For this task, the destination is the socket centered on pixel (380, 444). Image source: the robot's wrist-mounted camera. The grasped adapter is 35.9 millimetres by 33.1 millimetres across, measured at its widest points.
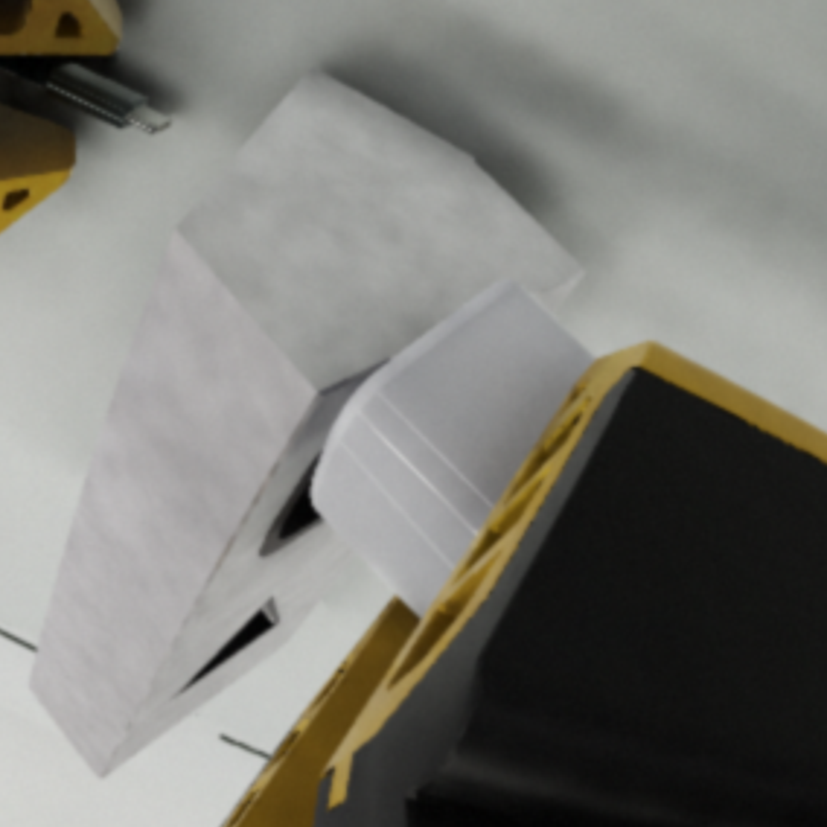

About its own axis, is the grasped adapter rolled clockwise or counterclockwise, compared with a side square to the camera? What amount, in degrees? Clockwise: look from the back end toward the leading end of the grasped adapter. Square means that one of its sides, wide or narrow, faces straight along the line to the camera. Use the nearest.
29° clockwise
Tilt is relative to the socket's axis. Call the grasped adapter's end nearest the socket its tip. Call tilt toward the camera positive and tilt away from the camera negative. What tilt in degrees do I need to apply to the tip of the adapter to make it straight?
-2°
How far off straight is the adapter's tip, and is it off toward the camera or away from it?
2°, toward the camera
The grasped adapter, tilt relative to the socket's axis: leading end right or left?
Left
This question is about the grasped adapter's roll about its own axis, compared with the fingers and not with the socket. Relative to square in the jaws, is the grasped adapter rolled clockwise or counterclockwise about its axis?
Counterclockwise
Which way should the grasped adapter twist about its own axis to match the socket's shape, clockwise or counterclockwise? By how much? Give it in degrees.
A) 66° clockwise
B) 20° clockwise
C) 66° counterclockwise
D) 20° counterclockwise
B
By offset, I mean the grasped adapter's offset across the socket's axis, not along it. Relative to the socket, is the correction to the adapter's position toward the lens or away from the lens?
Away from the lens
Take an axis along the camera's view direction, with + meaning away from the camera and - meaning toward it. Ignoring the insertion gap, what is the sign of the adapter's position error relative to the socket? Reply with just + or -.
-
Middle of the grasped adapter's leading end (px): (402, 391)
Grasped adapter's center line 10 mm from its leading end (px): (455, 445)
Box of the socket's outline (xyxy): [279, 345, 483, 539]
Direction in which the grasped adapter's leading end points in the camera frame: [-0.70, -0.71, 0.08]
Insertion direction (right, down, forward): [-0.68, -0.72, 0.11]
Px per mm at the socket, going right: 6.0
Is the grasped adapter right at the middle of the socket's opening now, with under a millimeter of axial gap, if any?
No
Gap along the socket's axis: 4.0 mm
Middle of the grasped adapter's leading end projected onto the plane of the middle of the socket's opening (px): (382, 370)
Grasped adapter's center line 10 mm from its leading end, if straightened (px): (453, 446)
